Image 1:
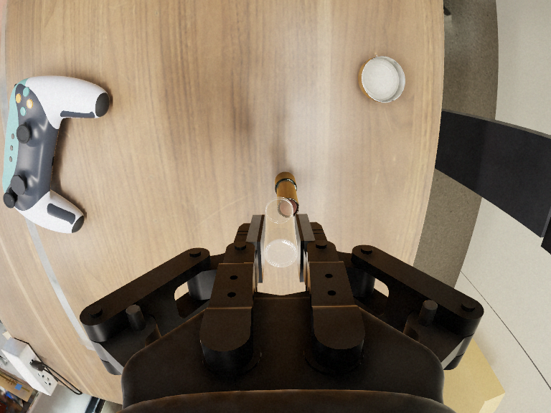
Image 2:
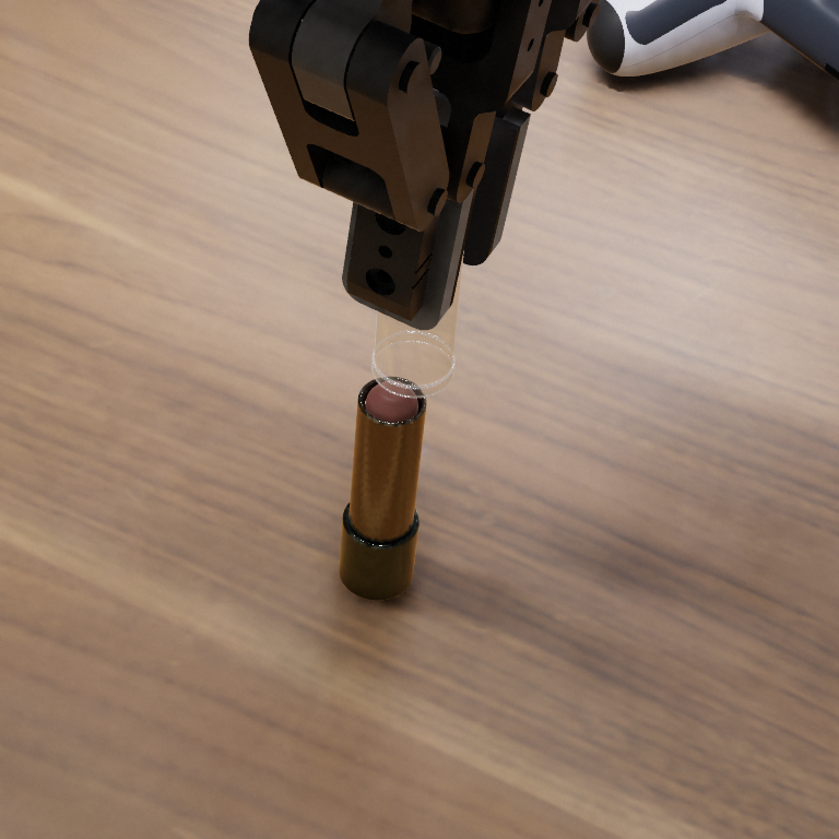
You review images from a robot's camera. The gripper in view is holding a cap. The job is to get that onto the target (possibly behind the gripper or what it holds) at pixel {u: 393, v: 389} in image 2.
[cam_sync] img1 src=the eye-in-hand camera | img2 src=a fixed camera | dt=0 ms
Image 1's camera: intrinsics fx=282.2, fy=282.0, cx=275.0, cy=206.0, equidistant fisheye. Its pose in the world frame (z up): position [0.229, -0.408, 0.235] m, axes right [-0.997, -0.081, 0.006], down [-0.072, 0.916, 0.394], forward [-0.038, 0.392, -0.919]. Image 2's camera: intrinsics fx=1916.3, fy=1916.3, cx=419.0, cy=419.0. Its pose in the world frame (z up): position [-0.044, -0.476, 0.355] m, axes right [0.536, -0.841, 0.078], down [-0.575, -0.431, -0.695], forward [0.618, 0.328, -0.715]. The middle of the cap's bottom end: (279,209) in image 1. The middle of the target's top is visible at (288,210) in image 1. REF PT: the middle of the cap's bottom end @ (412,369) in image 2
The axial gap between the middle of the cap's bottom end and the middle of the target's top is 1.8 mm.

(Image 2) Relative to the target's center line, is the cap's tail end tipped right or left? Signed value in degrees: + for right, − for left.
-1
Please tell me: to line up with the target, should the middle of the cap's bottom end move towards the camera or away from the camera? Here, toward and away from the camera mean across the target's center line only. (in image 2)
Towards
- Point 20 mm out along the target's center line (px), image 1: (290,223)
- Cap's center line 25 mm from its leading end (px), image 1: (279,227)
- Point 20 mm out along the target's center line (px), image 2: (400,322)
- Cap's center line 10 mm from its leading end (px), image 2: (415,335)
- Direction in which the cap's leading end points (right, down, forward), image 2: [-0.06, 0.71, 0.71]
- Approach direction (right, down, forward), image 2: [-0.08, 0.70, 0.71]
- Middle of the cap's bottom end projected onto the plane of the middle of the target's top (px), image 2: (412,375)
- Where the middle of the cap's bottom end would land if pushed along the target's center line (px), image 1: (279,208)
